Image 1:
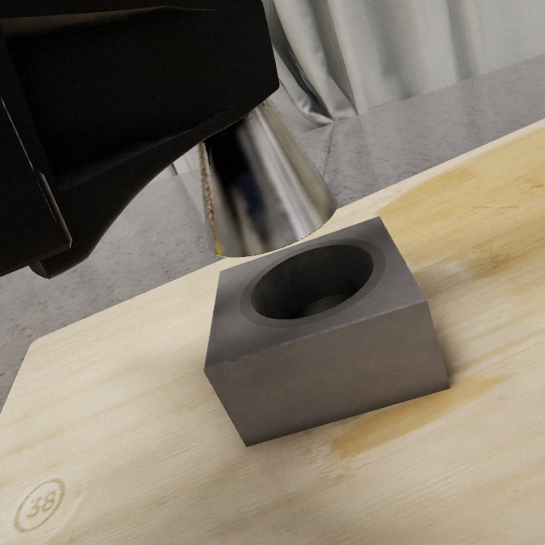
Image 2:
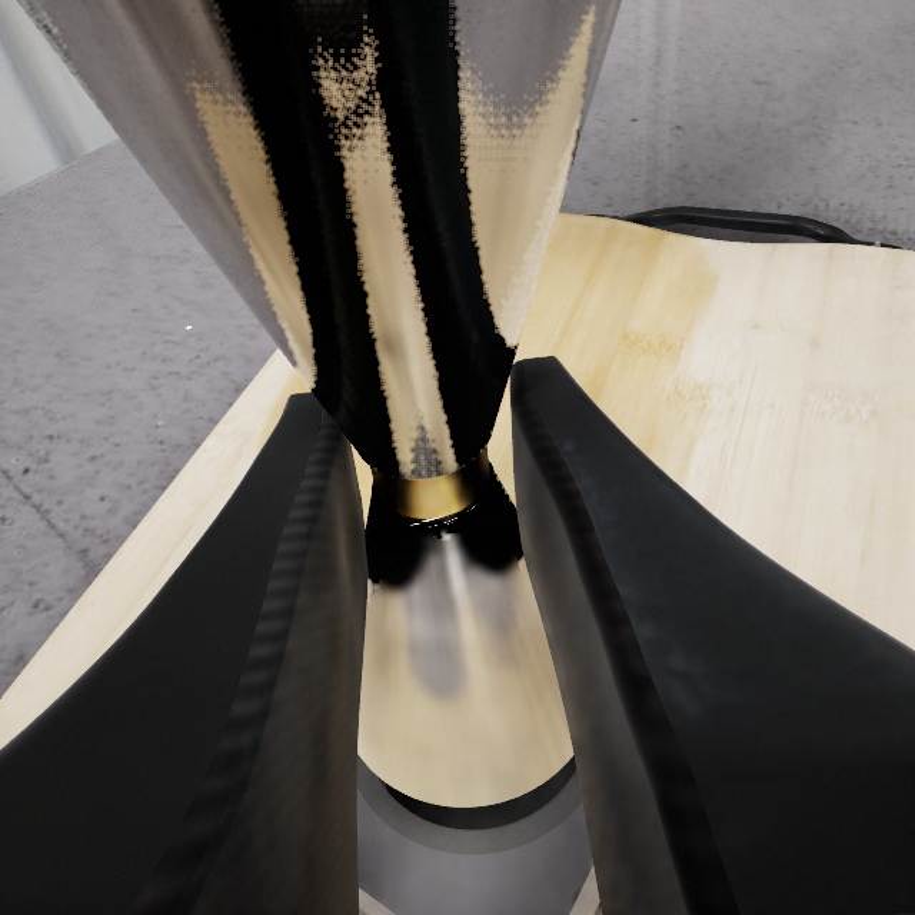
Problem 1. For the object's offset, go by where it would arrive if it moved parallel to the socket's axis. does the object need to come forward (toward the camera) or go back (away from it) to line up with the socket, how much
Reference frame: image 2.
back, 6.2 mm
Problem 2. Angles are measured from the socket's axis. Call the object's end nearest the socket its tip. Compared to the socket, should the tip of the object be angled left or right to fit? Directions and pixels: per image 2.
Right.
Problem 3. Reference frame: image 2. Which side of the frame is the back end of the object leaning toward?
Right
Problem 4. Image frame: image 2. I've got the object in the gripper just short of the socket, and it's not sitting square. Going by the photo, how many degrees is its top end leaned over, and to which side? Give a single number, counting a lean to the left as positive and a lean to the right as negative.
-2°
